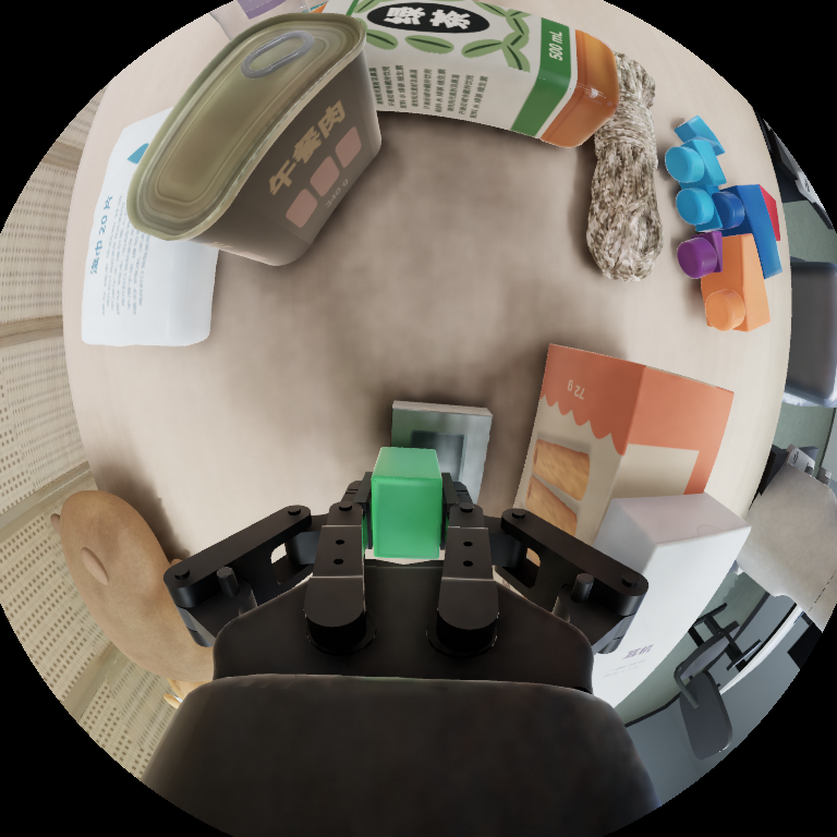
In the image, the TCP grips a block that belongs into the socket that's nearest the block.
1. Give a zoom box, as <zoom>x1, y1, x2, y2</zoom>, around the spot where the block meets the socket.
<zoom>330, 390, 530, 590</zoom>
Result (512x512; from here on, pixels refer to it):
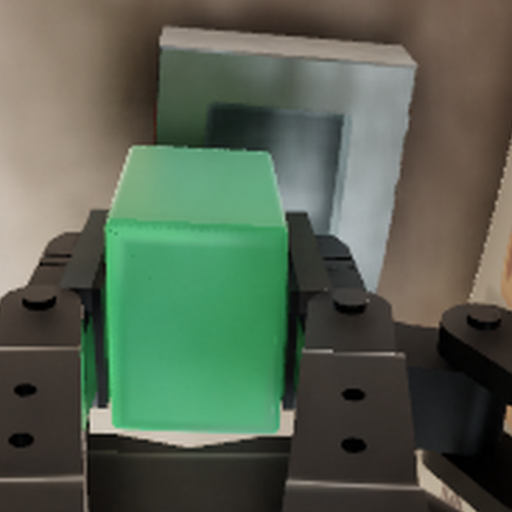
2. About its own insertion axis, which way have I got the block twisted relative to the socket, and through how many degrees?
Counterclockwise, through 3 degrees.
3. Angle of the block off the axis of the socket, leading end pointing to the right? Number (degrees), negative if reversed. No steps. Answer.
-1
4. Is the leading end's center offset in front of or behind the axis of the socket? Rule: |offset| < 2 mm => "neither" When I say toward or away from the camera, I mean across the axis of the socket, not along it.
behind
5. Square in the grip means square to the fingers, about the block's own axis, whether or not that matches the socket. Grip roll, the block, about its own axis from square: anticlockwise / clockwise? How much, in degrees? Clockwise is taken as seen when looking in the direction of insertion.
1° clockwise
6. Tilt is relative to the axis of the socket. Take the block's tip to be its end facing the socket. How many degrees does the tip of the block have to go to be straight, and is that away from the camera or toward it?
5°, toward the camera
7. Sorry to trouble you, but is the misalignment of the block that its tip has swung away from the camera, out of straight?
Yes
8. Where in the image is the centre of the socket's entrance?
(273, 200)
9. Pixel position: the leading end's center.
(200, 237)
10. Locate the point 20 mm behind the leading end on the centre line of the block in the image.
(198, 282)
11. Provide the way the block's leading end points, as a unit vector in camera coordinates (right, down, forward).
[-0.02, -0.21, 0.98]
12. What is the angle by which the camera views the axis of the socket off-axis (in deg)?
27
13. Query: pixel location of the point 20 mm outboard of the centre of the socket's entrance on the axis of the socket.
(279, 249)
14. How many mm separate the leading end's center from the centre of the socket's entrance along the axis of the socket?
4.6 mm
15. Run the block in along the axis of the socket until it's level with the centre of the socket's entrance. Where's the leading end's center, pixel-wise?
(200, 227)
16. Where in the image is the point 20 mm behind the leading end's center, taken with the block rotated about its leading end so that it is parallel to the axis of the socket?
(197, 291)
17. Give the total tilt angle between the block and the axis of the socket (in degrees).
6
